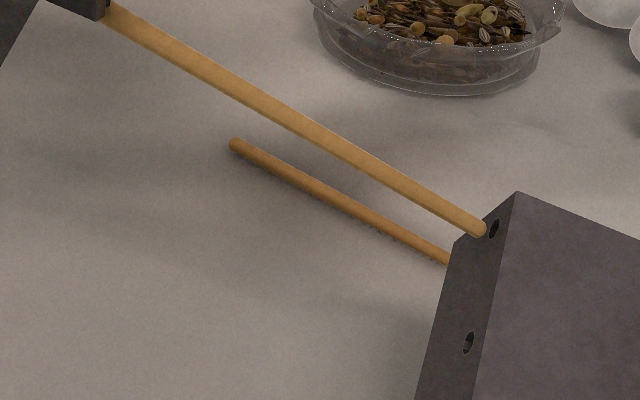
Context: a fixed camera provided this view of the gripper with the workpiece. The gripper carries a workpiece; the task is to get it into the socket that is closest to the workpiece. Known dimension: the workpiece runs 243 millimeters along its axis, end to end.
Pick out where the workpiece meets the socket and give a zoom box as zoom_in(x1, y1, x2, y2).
zoom_in(350, 150, 500, 300)
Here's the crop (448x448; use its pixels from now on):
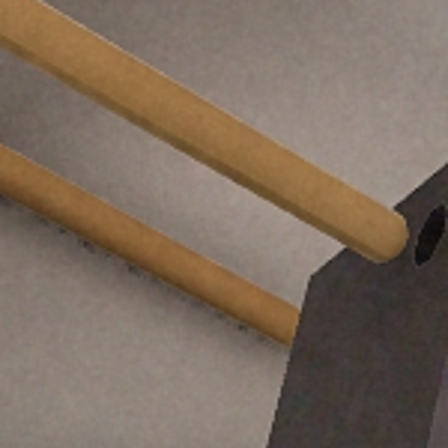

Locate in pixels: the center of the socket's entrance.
x=430, y=235

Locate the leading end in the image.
x=399, y=245

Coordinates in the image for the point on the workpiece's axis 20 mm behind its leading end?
x=209, y=134

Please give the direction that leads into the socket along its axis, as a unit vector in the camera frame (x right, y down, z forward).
[0.93, 0.37, 0.05]

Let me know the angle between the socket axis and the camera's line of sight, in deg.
72

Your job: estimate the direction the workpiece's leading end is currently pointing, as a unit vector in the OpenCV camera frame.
[0.86, 0.50, 0.04]

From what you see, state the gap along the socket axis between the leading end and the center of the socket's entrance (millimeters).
3.0

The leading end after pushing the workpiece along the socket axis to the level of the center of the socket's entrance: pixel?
x=430, y=257

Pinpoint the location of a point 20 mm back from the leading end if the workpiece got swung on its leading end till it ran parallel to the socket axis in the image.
x=195, y=163

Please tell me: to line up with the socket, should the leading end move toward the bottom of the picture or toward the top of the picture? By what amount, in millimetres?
1.9 mm up

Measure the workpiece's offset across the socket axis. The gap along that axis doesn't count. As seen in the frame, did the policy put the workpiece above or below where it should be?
Below

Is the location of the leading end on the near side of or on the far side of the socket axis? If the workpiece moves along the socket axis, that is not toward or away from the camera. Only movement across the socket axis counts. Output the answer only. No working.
near side

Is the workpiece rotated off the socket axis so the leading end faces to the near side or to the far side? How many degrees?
1 deg to the near side

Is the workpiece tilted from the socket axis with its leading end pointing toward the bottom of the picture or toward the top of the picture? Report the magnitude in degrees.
8 deg down

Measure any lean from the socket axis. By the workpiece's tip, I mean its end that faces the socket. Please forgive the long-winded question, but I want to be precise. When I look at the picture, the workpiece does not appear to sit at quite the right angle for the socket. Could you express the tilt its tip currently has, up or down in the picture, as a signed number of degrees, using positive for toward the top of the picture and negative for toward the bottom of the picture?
-8°
